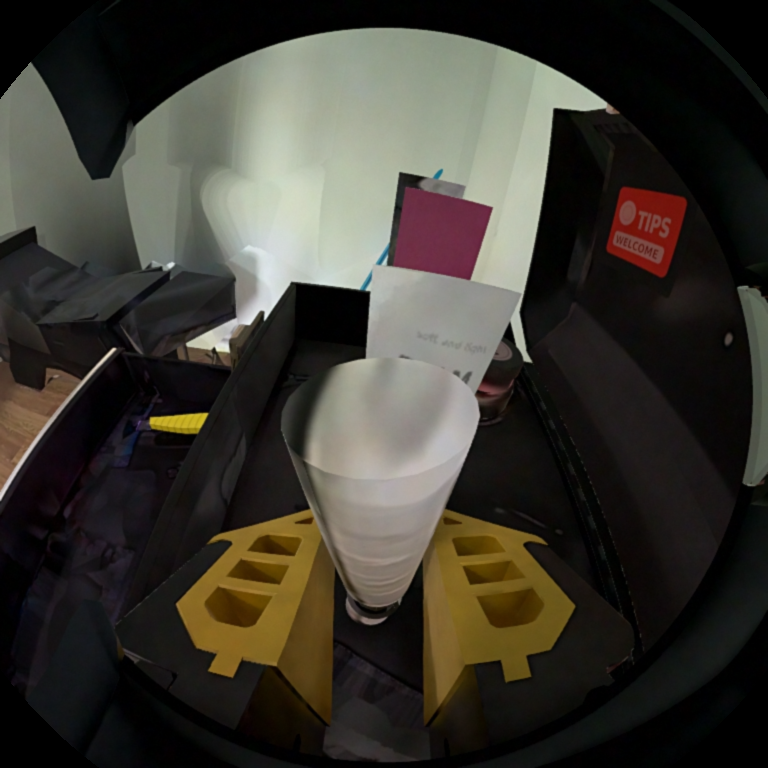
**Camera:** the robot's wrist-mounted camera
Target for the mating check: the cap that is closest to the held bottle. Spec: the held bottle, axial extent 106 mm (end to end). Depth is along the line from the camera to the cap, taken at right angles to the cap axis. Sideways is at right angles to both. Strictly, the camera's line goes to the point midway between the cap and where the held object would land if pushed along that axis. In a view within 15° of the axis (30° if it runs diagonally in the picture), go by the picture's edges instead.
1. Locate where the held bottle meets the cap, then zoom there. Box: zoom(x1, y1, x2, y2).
zoom(330, 490, 460, 620)
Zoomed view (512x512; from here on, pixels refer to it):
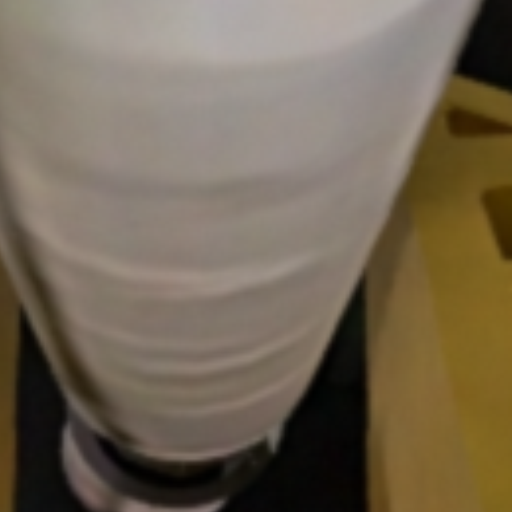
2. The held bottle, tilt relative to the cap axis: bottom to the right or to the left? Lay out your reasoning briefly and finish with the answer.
Bottom at (179, 403)
50 mm back along its center line: (185, 229)
If it were straight, that would be at (272, 234)
The difference has a component of 78.9 px to the left
At about 13.48 px/mm, that's 78.9 / 13.48 = 5.9 mm
Its back end leans asin(5.9 / 50) = 7° that way, so its bottom points to the right
=> right
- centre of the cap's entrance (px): (175, 409)
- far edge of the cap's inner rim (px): (213, 341)
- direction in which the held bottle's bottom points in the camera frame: [-0.03, 0.78, 0.62]
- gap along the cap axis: 3.6 mm
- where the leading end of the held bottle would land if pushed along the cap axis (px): (175, 411)
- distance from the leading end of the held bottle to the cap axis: 0.2 mm
